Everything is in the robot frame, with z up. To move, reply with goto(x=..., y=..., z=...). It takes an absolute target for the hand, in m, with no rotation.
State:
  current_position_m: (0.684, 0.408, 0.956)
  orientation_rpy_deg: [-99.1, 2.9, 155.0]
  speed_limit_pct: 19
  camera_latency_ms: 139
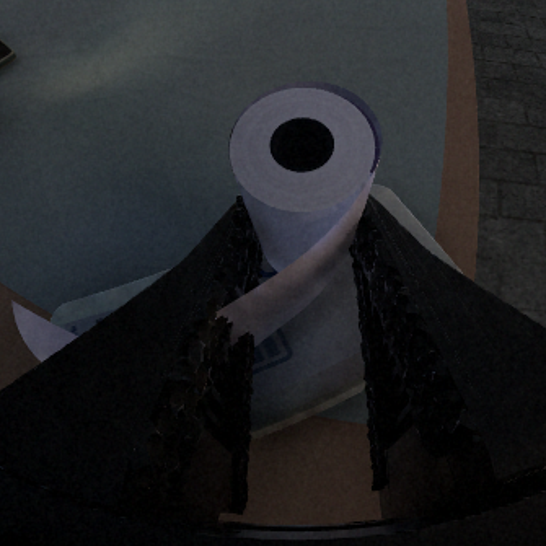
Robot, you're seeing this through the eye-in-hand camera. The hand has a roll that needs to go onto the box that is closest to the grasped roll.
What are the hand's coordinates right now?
(0.684, 0.408, 0.956)

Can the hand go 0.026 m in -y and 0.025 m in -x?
goto(x=0.659, y=0.382, z=0.956)

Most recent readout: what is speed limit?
19%
